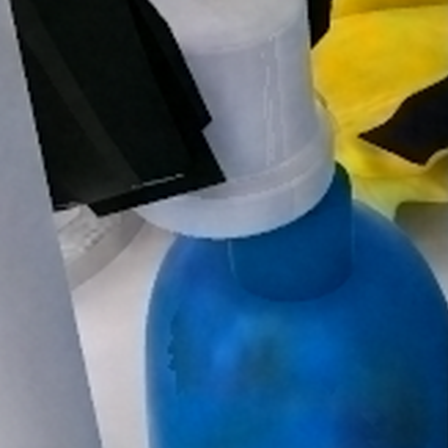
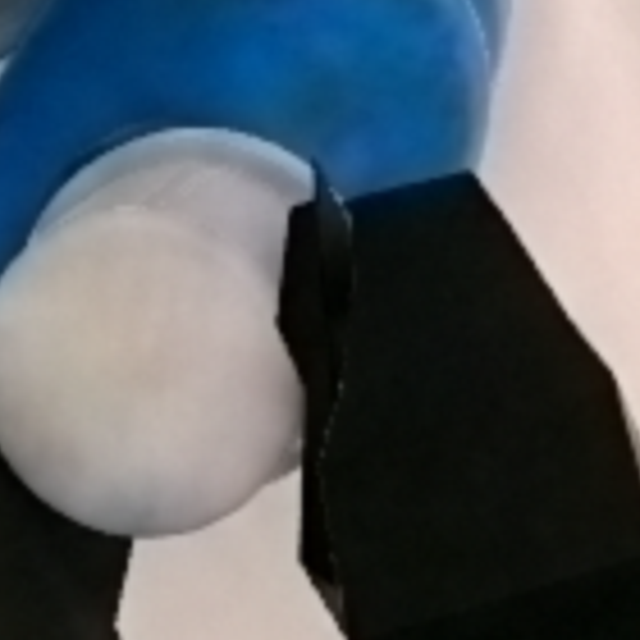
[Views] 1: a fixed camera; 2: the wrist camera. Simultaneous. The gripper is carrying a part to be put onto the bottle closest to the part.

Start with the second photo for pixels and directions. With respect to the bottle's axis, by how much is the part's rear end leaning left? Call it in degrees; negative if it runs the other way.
0

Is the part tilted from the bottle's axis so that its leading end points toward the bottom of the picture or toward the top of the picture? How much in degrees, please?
3° down

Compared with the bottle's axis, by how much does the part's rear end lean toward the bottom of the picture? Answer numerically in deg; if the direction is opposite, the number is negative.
-3

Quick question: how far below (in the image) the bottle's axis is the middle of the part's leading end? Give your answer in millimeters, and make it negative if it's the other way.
+3
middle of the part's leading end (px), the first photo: (225,171)
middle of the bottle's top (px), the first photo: (285,182)
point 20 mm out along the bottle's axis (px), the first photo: (273,35)
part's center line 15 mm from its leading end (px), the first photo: (217,64)
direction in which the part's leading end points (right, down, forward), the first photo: [0.14, 0.80, 0.59]
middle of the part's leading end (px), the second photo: (204,302)
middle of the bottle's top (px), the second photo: (130,244)
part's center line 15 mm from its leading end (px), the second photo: (162,345)
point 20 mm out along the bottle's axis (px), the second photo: (59,309)
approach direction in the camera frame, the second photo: [0.22, -0.07, 0.97]
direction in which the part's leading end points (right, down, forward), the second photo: [0.21, -0.01, 0.98]
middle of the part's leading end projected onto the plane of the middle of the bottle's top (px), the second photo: (212,291)
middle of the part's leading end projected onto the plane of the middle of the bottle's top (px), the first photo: (228,193)

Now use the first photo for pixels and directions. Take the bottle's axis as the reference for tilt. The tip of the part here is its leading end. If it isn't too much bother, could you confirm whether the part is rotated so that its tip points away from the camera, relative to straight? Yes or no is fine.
Yes

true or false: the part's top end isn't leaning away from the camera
true

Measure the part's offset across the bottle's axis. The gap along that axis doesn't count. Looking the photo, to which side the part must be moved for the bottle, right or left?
Right
